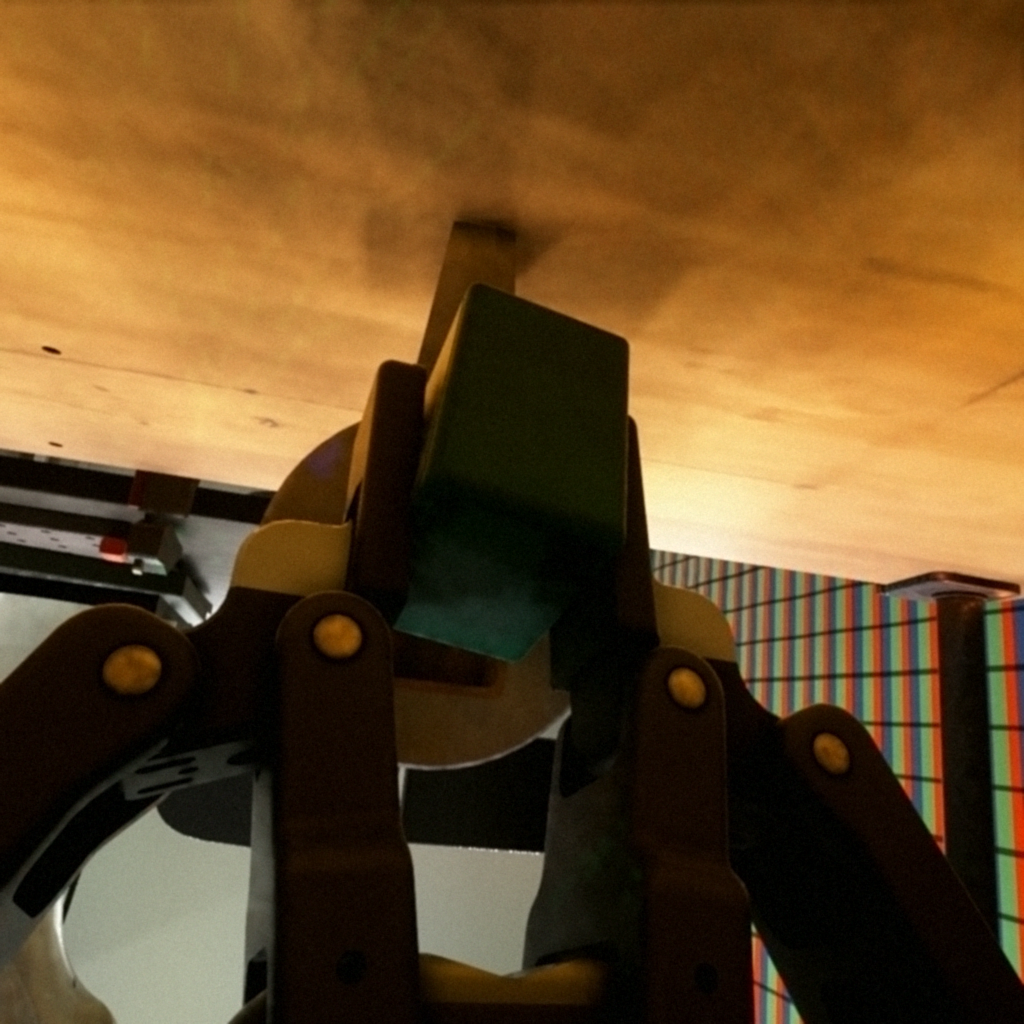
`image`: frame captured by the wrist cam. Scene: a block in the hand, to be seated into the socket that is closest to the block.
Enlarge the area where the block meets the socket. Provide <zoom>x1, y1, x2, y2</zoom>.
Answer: <zoom>290, 400, 710, 820</zoom>
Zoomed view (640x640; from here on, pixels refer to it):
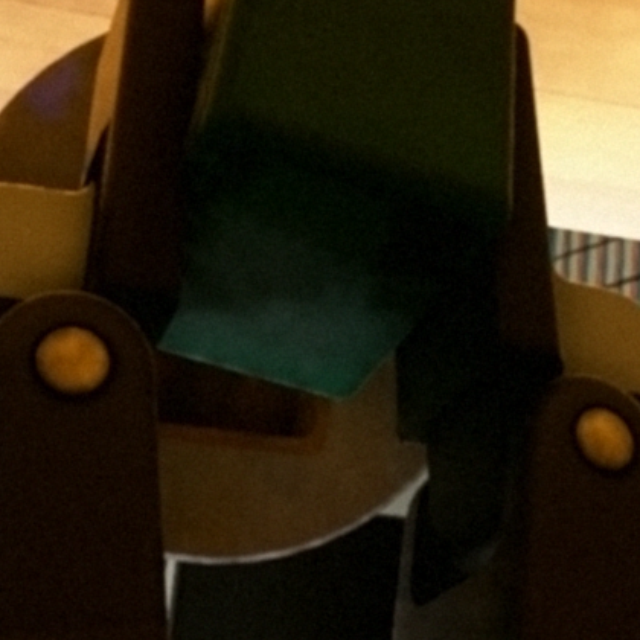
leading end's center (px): (258, 216)
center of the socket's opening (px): (228, 270)
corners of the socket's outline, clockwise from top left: (143, 108), (348, 139), (315, 440), (96, 414)
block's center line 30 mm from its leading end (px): (362, 40)
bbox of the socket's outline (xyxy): [96, 108, 348, 440]
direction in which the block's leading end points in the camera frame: [-0.36, 0.55, 0.75]
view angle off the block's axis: 37°
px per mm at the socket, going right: 7.4
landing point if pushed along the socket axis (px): (230, 269)
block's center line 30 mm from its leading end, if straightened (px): (297, 142)
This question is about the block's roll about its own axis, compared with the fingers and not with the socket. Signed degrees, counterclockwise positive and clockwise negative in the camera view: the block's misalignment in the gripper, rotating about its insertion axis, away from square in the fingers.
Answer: -7°
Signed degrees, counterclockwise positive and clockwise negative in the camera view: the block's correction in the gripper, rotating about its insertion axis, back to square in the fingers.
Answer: 7°
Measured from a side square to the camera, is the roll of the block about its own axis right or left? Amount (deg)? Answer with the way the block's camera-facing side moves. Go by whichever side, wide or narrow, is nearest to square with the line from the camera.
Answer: right, 16°
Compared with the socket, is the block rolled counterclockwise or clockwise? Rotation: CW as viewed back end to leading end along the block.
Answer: clockwise
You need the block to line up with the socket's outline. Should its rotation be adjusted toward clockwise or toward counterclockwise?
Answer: It should be adjusted toward counterclockwise.
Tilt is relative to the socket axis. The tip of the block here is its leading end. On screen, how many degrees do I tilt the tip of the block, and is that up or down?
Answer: 21°, up
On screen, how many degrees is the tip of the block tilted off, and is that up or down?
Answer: 21°, down
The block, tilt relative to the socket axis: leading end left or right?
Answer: left
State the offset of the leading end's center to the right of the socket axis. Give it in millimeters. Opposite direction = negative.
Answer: 0.3
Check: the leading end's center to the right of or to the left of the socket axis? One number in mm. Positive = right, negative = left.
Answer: 0.3
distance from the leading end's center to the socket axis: 0.3 mm
